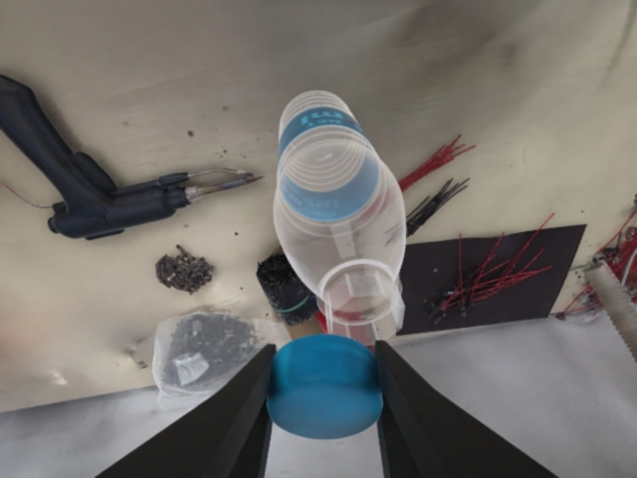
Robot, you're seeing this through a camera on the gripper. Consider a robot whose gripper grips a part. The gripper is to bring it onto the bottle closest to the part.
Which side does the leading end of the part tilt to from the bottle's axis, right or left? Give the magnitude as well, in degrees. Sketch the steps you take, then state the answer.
Leading end at (324, 368)
10 mm back along its center line: (324, 399)
If it were straight, that would be at (327, 398)
The difference has a component of 3.2 px left
At about 3.52 px/mm, that's 3.2 / 3.52 = 0.9 mm
Its tail end leans asin(0.9 / 10) = 5° that way, so its leading end points right
Answer: 5° right

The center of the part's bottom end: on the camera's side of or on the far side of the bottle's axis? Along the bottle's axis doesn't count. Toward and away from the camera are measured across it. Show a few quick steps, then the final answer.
Leading end at (324, 368), bottle at (365, 321)
Gap along the axis ≈ 12.7 mm
Pushed straight on, it lands at (320, 335)
Its miss has a component of 6.4 px away from the camera
Scale that way ≈ 2.02 px/mm
Offset = 6.4 / 2.02 = 3.2 mm
Answer: far side

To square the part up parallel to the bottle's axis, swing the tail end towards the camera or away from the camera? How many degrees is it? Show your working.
Leading end at (324, 368)
10 mm back along its center line: (324, 399)
If it were straight, that would be at (327, 398)
The difference has a component of 0.1 px away from the camera
At about 2.01 px/mm, that's 0.1 / 2.01 = 0.0 mm
Its tail end leans asin(0.0 / 10) = 0° that way
Answer: 0°

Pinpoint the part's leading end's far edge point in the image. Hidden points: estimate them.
(331, 397)

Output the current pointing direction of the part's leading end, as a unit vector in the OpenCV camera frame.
[0.01, -0.58, 0.82]

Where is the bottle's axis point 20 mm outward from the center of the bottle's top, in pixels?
(379, 374)
